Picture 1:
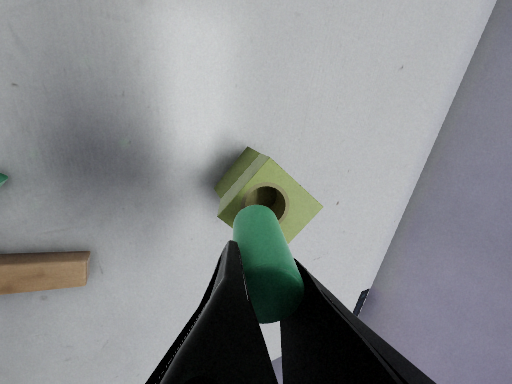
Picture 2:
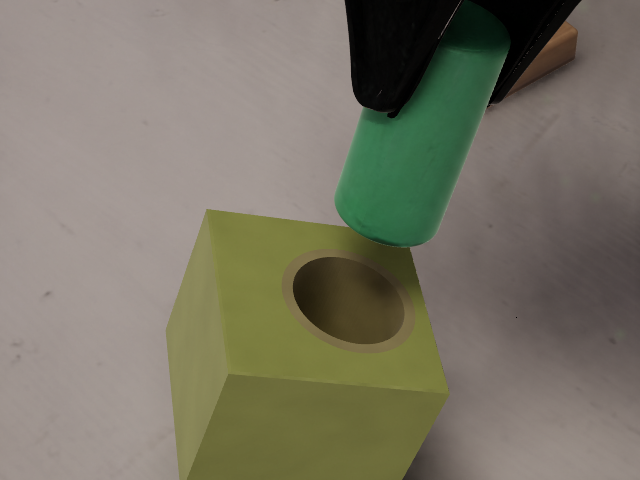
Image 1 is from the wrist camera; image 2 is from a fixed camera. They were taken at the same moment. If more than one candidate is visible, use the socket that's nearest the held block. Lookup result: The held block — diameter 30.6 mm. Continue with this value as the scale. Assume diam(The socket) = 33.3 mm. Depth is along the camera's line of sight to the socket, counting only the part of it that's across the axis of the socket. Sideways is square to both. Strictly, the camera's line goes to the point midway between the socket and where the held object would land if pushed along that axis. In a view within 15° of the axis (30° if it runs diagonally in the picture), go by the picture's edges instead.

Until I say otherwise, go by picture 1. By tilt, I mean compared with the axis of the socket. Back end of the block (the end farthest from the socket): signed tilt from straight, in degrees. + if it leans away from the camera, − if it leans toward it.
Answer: 4°
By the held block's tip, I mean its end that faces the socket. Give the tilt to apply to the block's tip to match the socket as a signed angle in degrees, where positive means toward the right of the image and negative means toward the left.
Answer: -3°
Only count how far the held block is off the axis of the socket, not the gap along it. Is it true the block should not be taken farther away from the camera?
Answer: Yes
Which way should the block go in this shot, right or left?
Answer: It should go right.
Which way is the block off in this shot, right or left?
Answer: It's off to the left.
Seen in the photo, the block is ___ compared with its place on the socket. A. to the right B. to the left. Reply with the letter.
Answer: B
